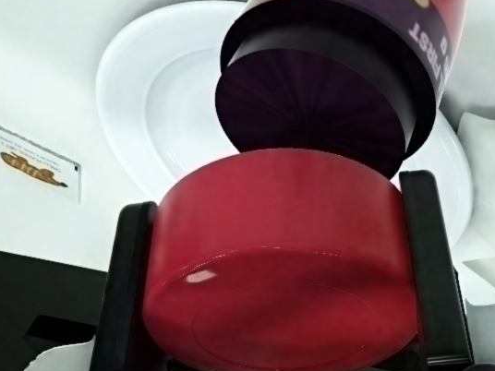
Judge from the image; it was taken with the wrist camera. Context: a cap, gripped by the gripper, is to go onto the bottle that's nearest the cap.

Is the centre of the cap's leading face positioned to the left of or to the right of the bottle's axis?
Right
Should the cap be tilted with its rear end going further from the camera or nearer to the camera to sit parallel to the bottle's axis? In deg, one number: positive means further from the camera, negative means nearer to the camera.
7
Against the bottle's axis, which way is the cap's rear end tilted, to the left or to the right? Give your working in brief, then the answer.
Leading end at [283, 233]
20 mm back along its center line: [285, 327]
If it were straight, that would be at [244, 322]
The difference has a component of 38.8 px to the right
At about 5.7 px/mm, that's 38.8 / 5.7 = 6.8 mm
Its rear end leans asin(6.8 / 20) = 20° that way, so its leading end points to the left
So: Right
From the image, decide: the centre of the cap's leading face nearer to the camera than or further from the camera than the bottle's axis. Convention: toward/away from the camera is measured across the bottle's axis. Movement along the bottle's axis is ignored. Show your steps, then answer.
Leading end at [283, 233], bottle at [306, 129]
Gap along the axis ≈ 22.5 mm
Pushed straight on, it lands at [319, 151]
Its miss has a component of 14.8 px further from the camera
Scale that way ≈ 3.04 px/mm
Offset = 14.8 / 3.04 = 4.9 mm
So: Further
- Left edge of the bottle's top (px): [214, 87]
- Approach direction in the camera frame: [0.32, -0.72, 0.61]
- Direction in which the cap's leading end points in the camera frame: [-0.03, -0.75, 0.66]
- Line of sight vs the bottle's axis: 49 deg
